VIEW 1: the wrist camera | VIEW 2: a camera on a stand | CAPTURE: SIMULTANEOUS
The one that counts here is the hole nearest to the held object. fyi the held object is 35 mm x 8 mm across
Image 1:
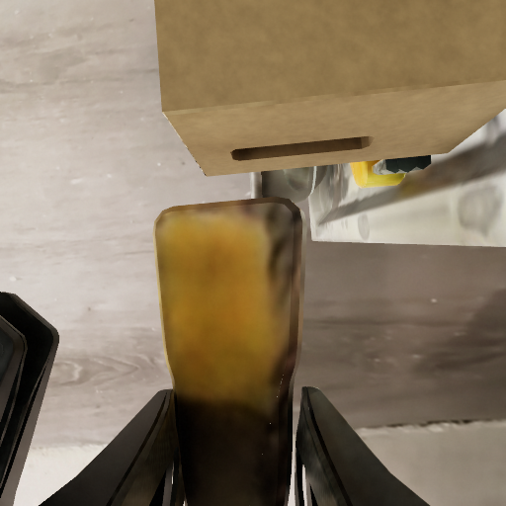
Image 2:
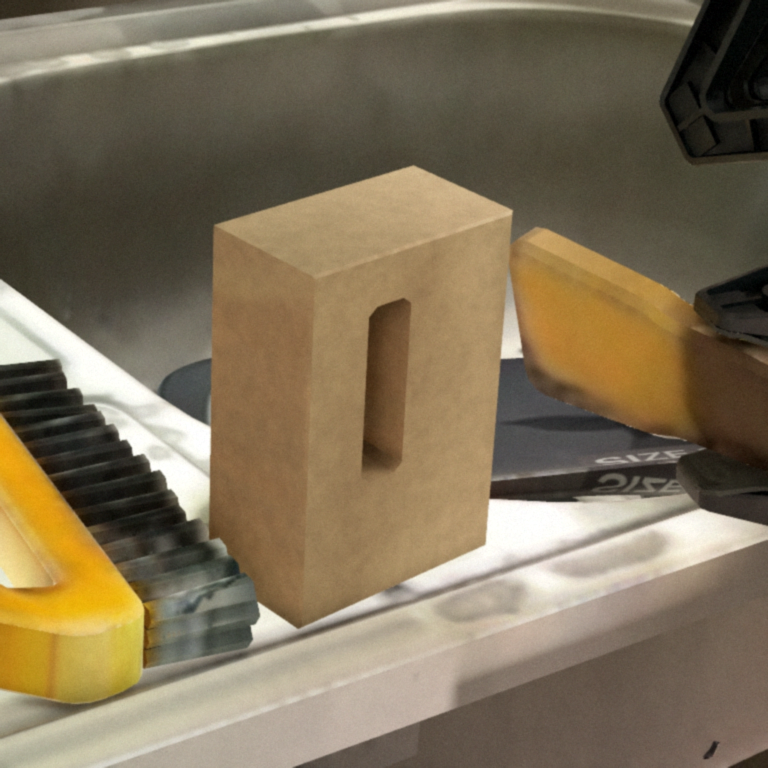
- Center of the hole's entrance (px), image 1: (301, 149)
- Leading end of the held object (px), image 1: (226, 202)
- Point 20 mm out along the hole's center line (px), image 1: (308, 222)
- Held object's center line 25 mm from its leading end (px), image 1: (230, 314)
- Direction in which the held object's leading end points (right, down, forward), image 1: [-0.04, -1.00, 0.07]
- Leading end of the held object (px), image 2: (525, 304)
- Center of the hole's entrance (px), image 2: (385, 391)
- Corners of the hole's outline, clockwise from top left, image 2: (369, 309), (411, 295), (401, 469), (360, 485)
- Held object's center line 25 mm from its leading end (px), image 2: (624, 347)
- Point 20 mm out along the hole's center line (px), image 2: (458, 431)
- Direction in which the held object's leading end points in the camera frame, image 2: [-0.67, -0.33, 0.66]
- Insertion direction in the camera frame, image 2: [-0.67, -0.37, 0.64]
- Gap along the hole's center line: 16.5 mm
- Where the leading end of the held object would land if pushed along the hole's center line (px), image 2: (464, 274)
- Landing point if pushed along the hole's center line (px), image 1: (220, 131)
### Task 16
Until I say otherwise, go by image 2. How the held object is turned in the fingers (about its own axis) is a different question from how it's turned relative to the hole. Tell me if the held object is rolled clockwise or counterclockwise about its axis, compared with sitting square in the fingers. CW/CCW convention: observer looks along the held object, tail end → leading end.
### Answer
Counterclockwise
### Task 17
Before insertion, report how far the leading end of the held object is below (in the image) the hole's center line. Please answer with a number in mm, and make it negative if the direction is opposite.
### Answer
-26.8
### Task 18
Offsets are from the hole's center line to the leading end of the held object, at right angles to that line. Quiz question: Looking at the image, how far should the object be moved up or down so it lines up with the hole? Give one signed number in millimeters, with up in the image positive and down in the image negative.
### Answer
-26.8 mm
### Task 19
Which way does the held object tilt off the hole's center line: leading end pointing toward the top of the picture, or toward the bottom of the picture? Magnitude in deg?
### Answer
2 degrees down
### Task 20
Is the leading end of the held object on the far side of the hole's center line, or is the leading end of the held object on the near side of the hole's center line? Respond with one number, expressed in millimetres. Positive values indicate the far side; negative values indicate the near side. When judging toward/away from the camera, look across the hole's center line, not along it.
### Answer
4.8
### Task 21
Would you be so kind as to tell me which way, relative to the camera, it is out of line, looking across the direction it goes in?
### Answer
Away from the camera
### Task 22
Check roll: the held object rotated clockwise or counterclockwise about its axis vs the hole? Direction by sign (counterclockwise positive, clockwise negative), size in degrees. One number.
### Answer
14
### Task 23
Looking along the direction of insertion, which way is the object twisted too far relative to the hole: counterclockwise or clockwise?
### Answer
counterclockwise
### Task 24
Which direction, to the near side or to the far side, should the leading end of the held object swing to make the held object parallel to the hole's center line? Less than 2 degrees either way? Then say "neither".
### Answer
neither
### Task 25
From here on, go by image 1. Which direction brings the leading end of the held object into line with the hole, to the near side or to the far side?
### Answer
Far side
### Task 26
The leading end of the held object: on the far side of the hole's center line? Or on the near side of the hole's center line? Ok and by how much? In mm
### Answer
19.1 mm to the near side
